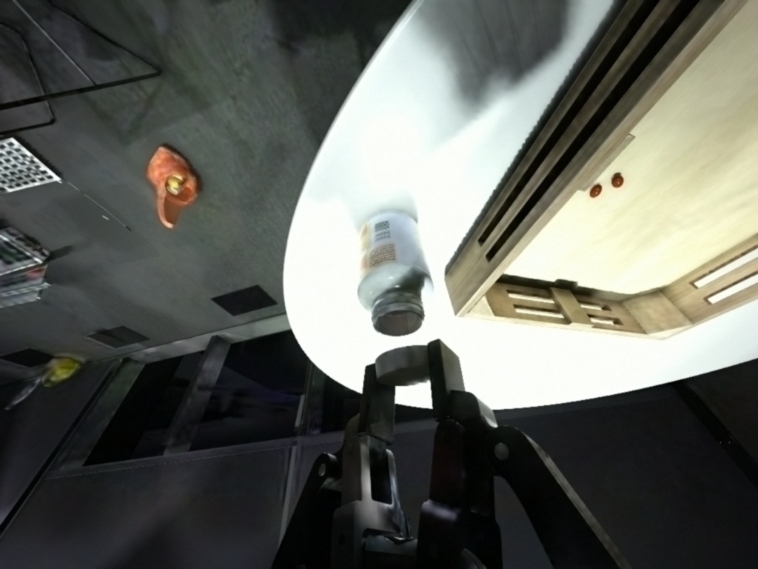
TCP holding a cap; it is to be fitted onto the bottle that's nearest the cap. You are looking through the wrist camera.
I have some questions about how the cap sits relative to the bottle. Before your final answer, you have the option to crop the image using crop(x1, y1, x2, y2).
crop(340, 270, 470, 400)
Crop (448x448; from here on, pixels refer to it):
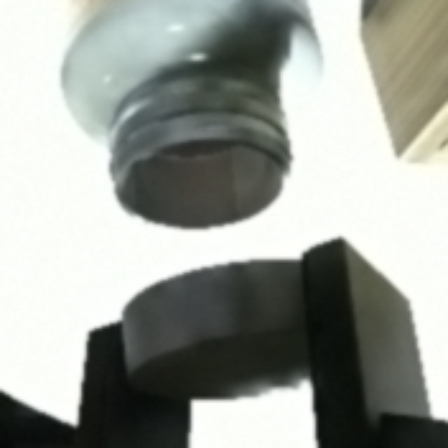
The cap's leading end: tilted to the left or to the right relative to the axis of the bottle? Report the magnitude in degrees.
Left, 2 deg
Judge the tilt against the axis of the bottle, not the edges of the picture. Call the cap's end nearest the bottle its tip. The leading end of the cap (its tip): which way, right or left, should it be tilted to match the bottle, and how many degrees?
Right, 2°
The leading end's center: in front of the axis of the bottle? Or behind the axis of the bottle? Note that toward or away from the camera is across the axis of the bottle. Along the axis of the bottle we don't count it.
In front
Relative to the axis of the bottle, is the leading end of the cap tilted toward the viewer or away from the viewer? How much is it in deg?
Toward, 6 deg
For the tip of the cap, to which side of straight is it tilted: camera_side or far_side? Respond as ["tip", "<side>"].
["tip", "camera_side"]
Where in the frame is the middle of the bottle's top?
(203, 189)
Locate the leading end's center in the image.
(240, 303)
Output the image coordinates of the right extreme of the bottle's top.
(293, 179)
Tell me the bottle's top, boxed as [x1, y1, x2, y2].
[115, 138, 292, 232]
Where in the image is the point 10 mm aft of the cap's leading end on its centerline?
(250, 365)
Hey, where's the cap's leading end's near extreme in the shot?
(237, 260)
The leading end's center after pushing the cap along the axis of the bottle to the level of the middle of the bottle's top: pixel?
(223, 168)
